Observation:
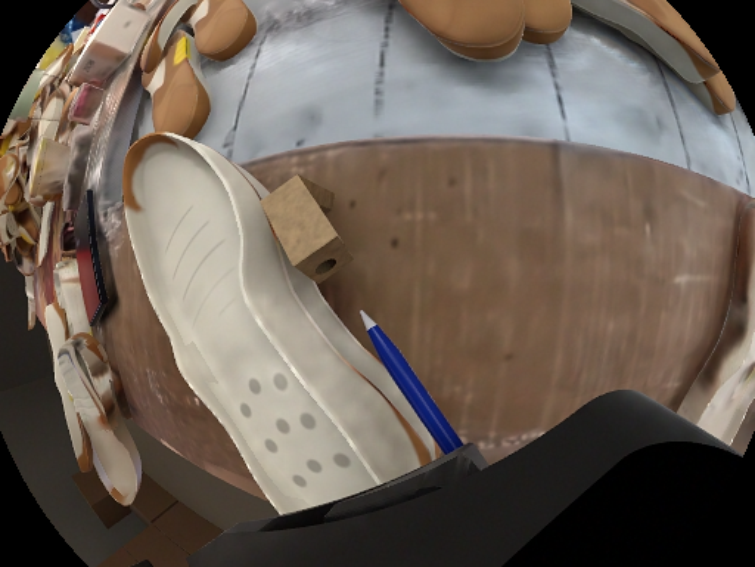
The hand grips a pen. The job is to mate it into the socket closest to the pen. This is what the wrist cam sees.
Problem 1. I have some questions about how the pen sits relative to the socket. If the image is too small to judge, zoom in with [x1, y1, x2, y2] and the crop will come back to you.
[290, 190, 470, 370]
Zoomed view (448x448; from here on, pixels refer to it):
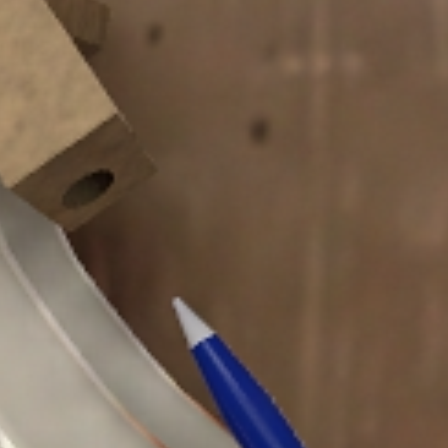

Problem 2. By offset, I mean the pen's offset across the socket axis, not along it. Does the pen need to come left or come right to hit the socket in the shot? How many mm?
Left, 2.5 mm

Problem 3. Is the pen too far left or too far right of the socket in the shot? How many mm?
Right, 2.5 mm
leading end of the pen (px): (175,299)
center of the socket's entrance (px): (88,189)
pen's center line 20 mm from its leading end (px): (247,409)
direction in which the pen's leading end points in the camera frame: [-0.54, -0.78, 0.31]
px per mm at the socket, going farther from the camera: 2.6
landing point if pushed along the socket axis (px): (98,177)
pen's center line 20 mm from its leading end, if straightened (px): (247,410)
